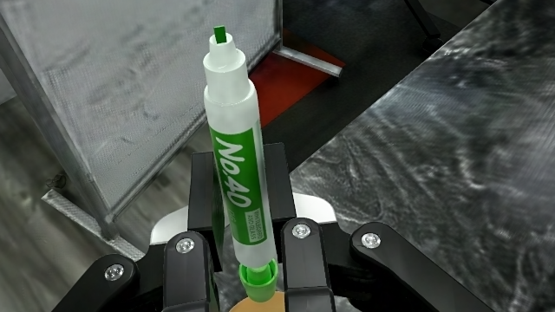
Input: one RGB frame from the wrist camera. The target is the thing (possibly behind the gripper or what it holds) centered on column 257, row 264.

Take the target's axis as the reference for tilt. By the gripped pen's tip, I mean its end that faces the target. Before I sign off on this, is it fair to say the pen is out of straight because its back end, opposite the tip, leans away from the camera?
Yes

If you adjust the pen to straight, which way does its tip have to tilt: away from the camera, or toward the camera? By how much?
Away from the camera, 4 degrees

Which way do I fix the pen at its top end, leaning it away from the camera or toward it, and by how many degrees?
Toward the camera, 4°
